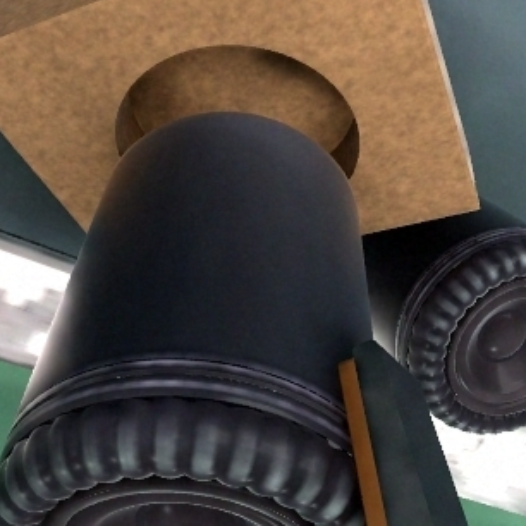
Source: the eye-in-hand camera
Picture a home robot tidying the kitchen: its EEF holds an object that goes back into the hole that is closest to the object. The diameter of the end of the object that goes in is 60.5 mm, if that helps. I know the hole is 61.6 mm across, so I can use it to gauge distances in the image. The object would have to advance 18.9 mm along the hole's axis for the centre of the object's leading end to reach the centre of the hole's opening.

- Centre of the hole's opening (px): (236, 148)
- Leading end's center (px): (230, 215)
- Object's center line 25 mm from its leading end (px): (221, 285)
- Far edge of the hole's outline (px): (227, 228)
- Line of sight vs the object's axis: 37°
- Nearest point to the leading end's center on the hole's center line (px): (230, 202)
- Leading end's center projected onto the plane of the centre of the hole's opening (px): (236, 161)

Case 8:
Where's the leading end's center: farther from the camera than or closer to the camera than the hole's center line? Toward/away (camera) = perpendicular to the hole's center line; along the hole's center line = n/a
Farther

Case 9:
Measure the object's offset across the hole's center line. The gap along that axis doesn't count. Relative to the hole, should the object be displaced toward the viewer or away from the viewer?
Toward the viewer

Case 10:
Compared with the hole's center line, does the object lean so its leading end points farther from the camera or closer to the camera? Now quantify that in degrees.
11° farther

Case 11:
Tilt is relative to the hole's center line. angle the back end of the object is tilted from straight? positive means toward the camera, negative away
+11°
